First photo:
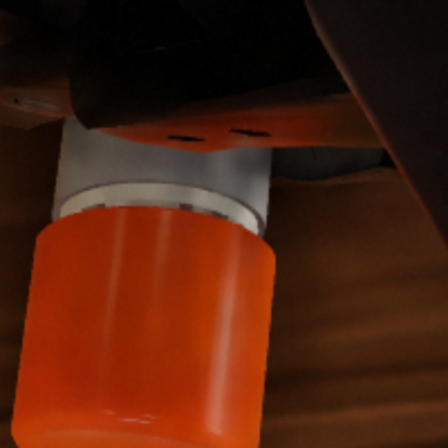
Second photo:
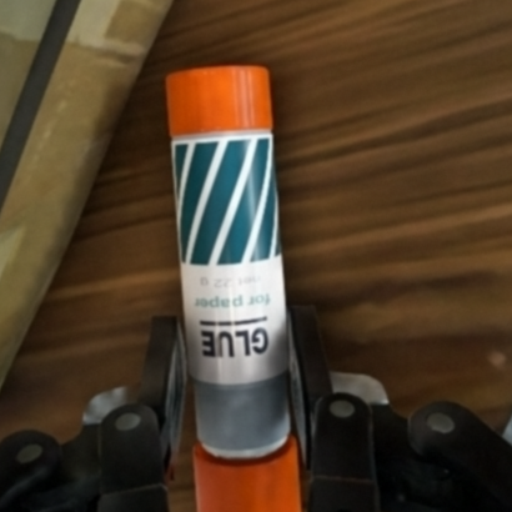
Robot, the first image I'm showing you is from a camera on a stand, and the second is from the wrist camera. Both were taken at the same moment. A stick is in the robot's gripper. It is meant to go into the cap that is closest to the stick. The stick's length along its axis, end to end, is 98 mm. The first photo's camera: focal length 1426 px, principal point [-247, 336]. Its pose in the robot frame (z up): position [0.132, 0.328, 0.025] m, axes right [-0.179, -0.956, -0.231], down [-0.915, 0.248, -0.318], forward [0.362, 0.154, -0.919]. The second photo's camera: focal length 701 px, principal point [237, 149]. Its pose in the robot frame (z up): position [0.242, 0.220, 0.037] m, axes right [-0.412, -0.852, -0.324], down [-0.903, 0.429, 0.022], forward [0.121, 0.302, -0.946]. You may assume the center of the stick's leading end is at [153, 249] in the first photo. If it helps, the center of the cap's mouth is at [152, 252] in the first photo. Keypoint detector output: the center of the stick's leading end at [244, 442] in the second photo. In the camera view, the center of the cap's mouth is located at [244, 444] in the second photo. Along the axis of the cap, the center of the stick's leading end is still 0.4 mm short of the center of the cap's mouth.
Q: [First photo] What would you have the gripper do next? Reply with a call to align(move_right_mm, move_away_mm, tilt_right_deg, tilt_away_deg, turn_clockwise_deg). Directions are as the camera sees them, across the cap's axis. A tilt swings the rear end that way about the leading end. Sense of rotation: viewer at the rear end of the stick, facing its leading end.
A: align(-0.1, 0.0, 0, -1, 0)
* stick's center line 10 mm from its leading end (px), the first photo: [161, 172]
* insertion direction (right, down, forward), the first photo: [-0.18, 0.94, -0.28]
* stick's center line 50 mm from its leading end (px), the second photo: [229, 253]
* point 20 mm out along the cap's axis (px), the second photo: [238, 368]
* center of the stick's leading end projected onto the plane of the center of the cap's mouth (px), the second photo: [244, 444]
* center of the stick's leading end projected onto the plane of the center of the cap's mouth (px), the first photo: [153, 252]
